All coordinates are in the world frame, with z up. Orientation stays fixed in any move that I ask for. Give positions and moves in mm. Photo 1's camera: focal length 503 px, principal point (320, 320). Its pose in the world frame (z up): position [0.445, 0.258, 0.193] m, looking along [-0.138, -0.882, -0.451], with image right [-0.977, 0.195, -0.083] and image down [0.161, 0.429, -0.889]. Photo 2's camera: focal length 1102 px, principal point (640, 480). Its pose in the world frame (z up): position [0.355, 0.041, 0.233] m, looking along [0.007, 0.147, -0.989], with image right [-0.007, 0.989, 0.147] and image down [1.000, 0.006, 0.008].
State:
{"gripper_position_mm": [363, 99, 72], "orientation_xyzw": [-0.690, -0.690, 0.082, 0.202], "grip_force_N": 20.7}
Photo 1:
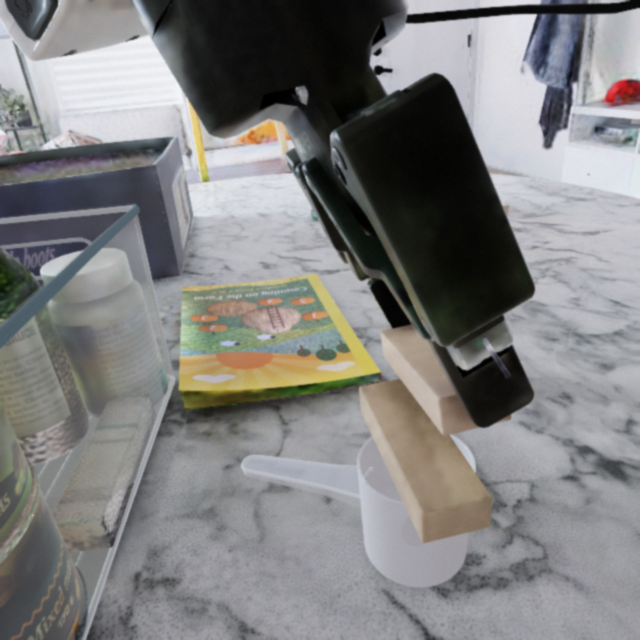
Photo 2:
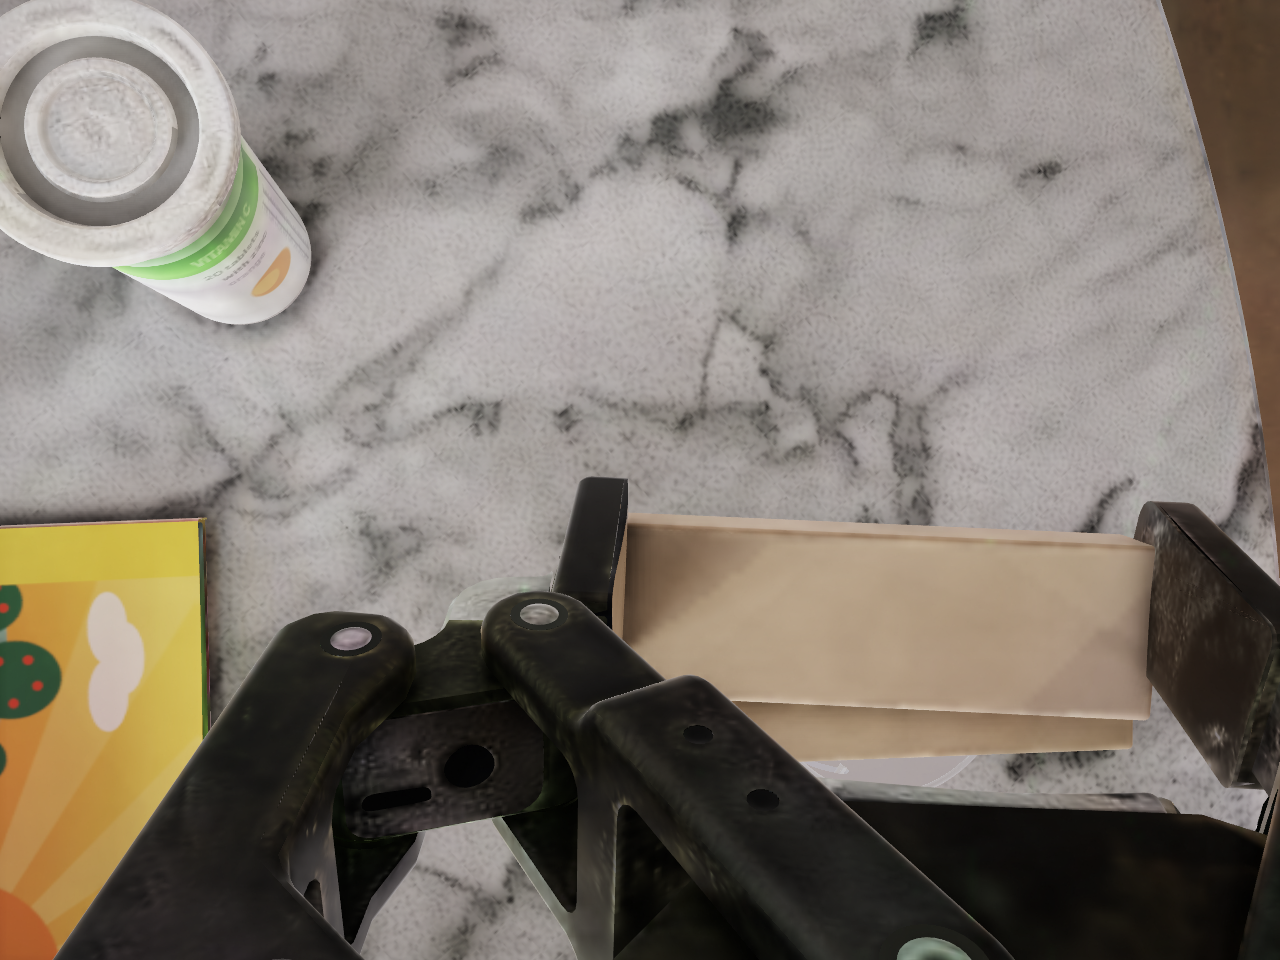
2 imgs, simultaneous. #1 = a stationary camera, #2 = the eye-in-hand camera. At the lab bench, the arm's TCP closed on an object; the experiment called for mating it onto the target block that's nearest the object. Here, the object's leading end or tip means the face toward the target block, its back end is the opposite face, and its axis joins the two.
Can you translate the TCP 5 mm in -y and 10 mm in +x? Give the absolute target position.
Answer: [373, 94, 72]
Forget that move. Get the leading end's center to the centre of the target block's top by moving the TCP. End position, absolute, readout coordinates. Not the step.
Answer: [378, 113, 61]
